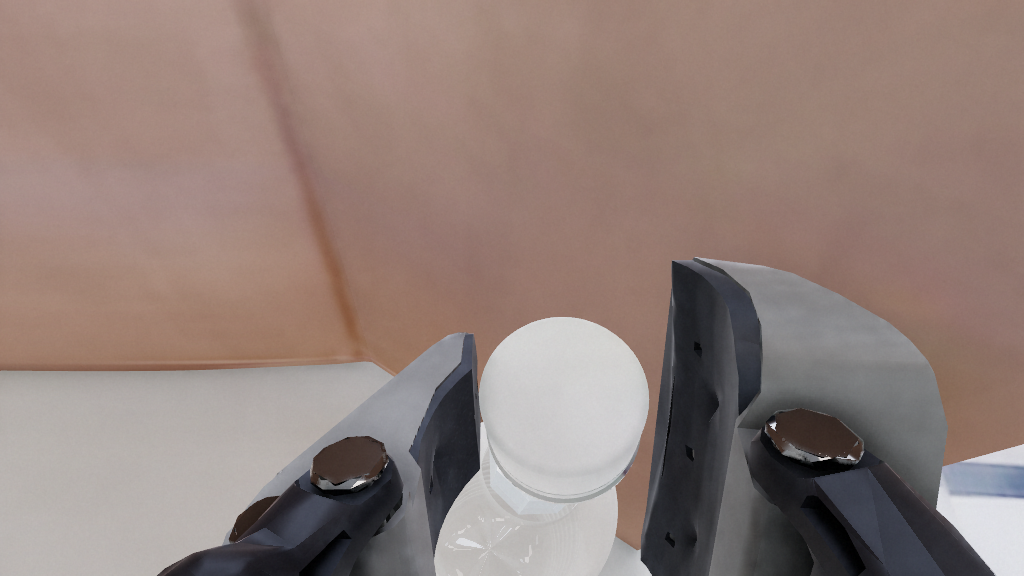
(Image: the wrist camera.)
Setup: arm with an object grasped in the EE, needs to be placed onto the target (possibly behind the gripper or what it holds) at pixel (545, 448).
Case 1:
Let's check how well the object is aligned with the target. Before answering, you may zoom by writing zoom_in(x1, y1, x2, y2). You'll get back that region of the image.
zoom_in(450, 340, 680, 570)
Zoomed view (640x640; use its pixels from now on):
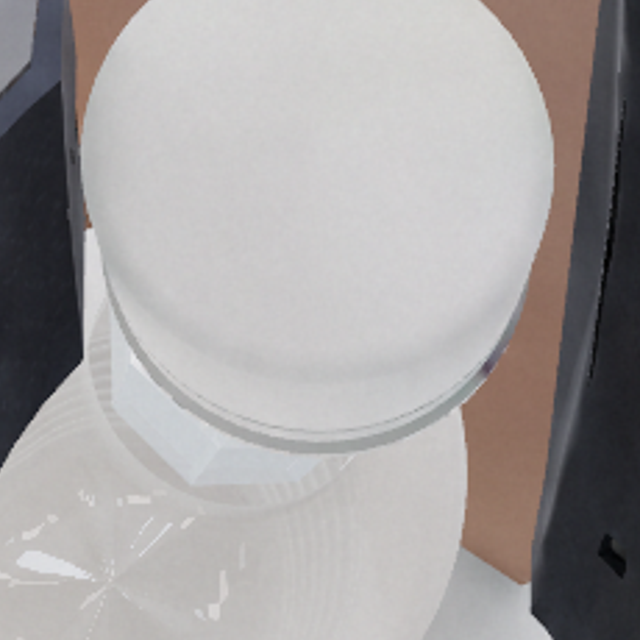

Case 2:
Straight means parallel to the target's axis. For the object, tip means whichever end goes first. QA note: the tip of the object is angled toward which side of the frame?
Right

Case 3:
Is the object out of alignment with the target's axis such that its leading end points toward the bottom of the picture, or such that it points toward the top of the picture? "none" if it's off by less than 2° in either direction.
none
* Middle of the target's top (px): [266, 300]
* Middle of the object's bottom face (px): [312, 232]
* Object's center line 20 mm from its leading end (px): [311, 134]
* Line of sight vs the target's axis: 18°
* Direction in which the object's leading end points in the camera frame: [0.09, 0.54, 0.84]
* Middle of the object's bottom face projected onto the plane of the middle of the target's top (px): [269, 301]
